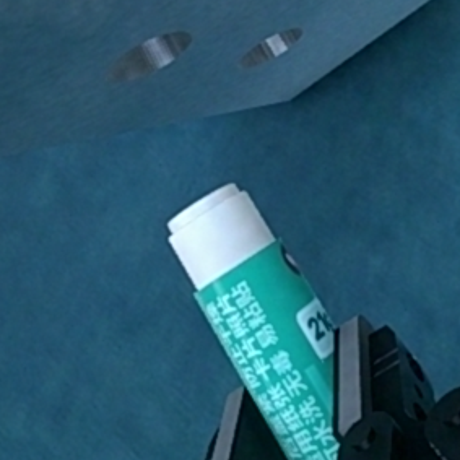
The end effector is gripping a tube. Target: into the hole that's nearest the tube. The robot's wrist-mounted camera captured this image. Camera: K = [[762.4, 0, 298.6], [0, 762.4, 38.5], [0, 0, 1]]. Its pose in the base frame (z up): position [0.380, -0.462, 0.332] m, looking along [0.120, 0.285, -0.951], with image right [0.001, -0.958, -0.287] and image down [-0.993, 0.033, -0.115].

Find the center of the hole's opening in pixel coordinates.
[149, 57]
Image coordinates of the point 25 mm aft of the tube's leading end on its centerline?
[255, 295]
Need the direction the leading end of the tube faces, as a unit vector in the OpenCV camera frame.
[-0.54, -0.82, 0.21]
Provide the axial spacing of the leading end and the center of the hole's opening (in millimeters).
40.7
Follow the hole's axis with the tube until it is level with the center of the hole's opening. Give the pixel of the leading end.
[129, 63]
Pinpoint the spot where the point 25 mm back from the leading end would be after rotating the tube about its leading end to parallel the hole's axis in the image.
[249, 298]
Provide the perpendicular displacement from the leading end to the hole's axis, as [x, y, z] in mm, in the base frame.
[1.8, -3.0, -5.2]
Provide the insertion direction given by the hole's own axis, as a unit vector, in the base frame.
[0.86, 0.51, 0.00]
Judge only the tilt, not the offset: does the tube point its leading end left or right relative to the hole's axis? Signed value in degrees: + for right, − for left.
-3
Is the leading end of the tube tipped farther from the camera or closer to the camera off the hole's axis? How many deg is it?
1° closer
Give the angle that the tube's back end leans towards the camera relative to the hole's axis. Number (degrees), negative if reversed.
-1
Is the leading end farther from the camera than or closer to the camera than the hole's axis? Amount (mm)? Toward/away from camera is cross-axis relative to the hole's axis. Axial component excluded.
3.4 mm closer
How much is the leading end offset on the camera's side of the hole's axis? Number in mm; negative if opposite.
+3.4
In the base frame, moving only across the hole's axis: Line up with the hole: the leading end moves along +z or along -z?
-z
